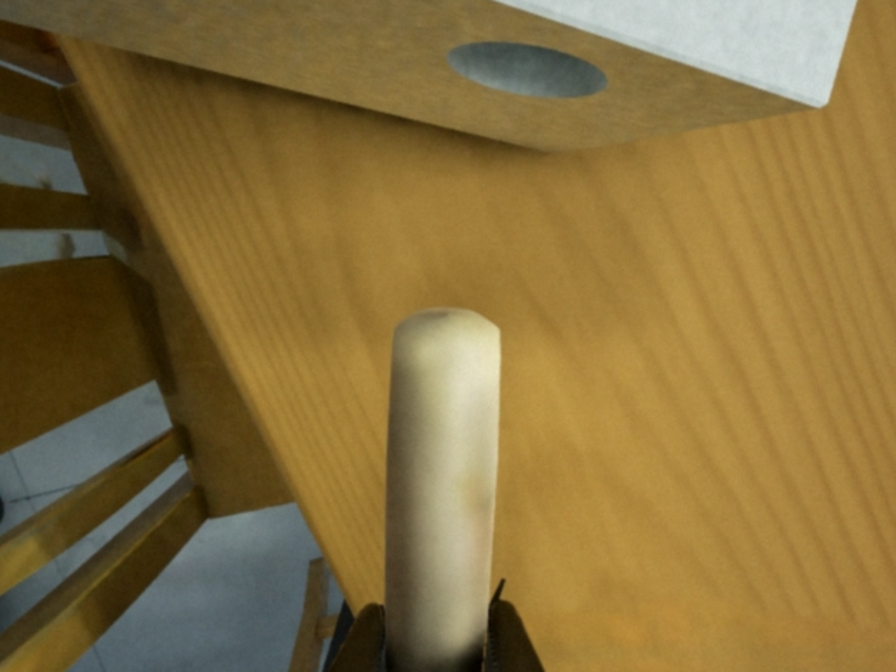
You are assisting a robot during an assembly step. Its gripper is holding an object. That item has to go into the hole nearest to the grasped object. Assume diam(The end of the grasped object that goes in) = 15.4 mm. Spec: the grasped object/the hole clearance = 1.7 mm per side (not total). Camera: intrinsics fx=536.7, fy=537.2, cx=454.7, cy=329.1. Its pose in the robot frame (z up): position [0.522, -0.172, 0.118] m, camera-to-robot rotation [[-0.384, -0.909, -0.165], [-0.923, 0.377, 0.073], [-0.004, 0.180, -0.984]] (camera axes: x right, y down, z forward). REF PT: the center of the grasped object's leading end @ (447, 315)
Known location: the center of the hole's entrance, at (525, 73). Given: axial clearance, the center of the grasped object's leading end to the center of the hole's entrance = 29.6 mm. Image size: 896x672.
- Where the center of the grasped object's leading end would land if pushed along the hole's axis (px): (490, 66)
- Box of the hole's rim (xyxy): [446, 41, 607, 98]
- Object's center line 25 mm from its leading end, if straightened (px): (415, 497)
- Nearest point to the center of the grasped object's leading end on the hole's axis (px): (479, 320)
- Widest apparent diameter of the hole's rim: 163 px
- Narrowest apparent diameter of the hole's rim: 51 px

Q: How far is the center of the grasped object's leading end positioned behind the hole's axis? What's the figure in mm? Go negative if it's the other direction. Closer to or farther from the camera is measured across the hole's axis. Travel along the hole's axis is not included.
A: 0

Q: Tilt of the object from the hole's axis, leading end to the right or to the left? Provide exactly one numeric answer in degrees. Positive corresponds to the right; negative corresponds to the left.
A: -7

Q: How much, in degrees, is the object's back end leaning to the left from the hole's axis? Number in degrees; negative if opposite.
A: -7

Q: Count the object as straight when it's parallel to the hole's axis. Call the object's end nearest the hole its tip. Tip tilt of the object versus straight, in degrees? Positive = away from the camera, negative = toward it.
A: -9°

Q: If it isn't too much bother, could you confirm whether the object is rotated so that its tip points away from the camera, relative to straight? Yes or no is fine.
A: No

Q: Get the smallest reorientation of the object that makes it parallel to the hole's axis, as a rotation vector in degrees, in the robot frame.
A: [5, 8, -7]

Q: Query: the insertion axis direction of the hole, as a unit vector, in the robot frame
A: [0.84, -0.54, 0.00]

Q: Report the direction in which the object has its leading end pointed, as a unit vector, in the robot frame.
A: [0.90, -0.42, 0.16]
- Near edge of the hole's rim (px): (534, 45)
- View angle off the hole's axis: 74 deg
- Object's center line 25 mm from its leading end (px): (441, 483)
